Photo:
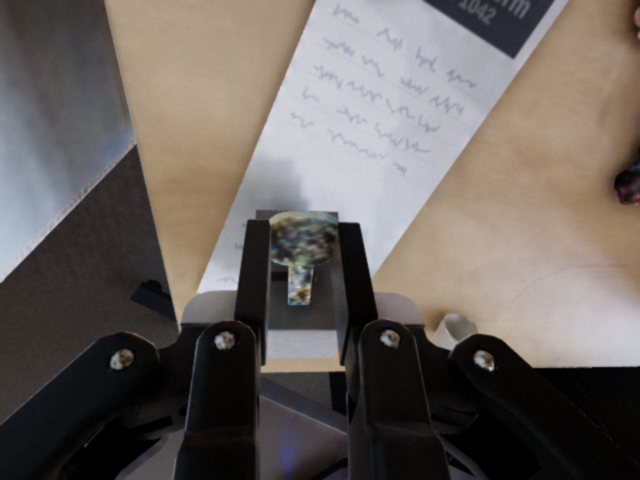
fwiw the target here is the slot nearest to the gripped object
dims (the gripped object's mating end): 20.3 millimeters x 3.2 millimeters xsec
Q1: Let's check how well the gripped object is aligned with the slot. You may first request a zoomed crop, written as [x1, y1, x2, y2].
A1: [200, 160, 400, 360]
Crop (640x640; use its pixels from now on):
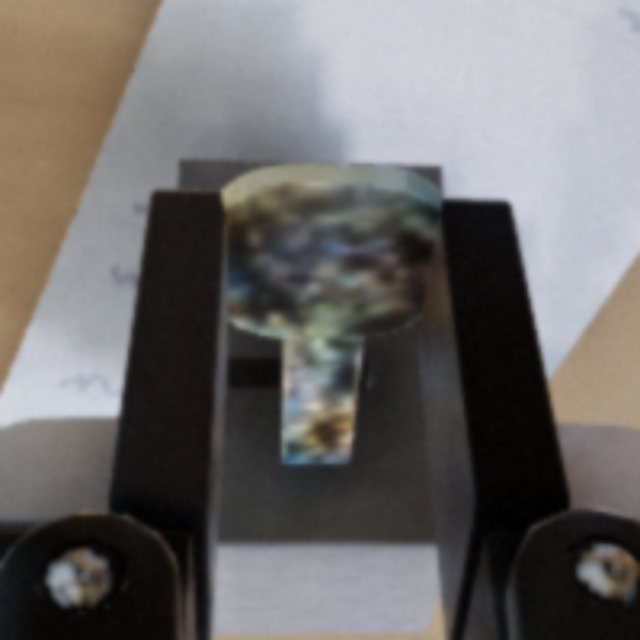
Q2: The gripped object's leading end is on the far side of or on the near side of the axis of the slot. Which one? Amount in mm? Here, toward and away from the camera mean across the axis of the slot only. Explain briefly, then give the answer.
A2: Leading end at (315, 452), slot at (290, 372)
Gap along the axis ≈ 1.2 mm
Pushed straight in, it lands at (315, 456)
Its miss has a component of 81.8 px to the near side
Scale that way ≈ 7.23 px/mm
Offset = 81.8 / 7.23 = 11.3 mm
=> 11.3 mm to the near side
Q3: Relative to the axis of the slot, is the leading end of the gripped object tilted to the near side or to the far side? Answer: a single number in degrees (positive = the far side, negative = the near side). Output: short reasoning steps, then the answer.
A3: If it were straight, the gripped object would be seen about 21° from end-on
It's seen about 28° from end-on
Its rear end leans 28 - 21 = 7° to the far side, so its leading end points to the near side
=> -7
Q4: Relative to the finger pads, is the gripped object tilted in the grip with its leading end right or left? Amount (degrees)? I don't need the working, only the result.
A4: 0°
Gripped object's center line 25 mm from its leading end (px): (323, 345)
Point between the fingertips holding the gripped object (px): (326, 272)
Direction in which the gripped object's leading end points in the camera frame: [-0.08, 0.60, 0.80]
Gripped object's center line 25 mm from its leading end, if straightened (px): (322, 369)
